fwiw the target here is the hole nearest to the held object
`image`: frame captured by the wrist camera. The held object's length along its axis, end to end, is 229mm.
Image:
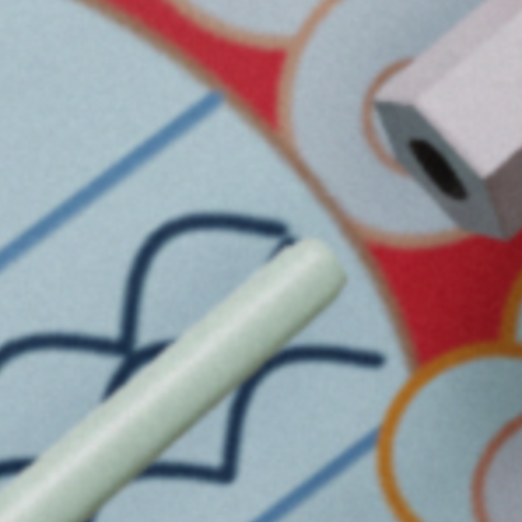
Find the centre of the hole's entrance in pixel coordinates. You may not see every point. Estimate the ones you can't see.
(438, 169)
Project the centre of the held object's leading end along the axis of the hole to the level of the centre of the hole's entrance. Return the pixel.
(435, 166)
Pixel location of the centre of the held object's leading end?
(329, 257)
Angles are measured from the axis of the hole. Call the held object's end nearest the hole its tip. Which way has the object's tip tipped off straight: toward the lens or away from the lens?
Away from the lens, by 15.4°.
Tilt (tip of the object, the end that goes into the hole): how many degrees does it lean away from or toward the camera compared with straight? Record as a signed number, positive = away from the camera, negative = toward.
15.4°
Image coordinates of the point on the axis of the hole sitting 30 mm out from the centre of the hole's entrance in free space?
(186, 386)
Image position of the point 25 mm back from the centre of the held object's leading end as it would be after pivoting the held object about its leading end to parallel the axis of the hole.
(114, 442)
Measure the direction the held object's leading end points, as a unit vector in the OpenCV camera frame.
[0.65, -0.60, 0.46]
